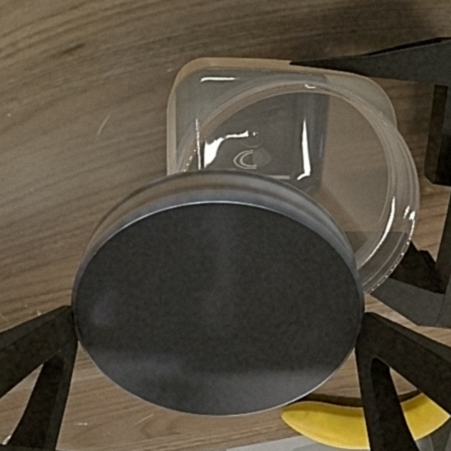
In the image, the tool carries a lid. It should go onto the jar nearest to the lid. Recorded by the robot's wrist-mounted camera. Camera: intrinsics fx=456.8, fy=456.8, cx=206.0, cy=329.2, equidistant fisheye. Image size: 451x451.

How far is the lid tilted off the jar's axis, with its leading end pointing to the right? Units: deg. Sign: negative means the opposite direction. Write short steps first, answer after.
Leading end at (218, 297)
10 mm back along its center line: (217, 319)
If it were straight, that would be at (220, 315)
The difference has a component of 3.6 px to the left
At about 3.42 px/mm, that's 3.6 / 3.42 = 1.1 mm
Its back end leans asin(1.1 / 10) = 6° that way, so its leading end points to the right
Final answer: 6
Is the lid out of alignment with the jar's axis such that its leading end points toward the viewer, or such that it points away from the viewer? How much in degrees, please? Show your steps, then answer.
Leading end at (218, 297)
10 mm back along its center line: (217, 319)
If it were straight, that would be at (220, 315)
The difference has a component of 3.1 px away from the viewer
At about 2.87 px/mm, that's 3.1 / 2.87 = 1.1 mm
Its back end leans asin(1.1 / 10) = 6° that way, so its leading end points toward the viewer
Final answer: toward, 6°
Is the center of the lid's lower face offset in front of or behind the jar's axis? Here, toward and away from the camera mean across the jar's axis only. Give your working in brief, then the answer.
Leading end at (218, 297), jar at (303, 215)
Gap along the axis ≈ 8.0 mm
Pushed straight on, it lands at (216, 284)
Its miss has a component of 39.9 px away from the viewer
Scale that way ≈ 2.84 px/mm
Offset = 39.9 / 2.84 = 14.0 mm
Final answer: behind
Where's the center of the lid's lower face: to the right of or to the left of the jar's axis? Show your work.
Leading end at (218, 297), jar at (303, 215)
Gap along the axis ≈ 8.0 mm
Pushed straight on, it lands at (216, 284)
Its miss has a component of 104.3 px to the left
Scale that way ≈ 3.2 px/mm
Offset = 104.3 / 3.2 = 32.6 mm
Final answer: left
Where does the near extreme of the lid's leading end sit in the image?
(165, 175)
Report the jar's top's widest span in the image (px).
249 px
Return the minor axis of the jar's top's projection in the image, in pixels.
229 px
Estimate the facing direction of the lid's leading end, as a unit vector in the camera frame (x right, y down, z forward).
[0.03, -0.69, 0.72]
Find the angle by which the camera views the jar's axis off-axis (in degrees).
26°
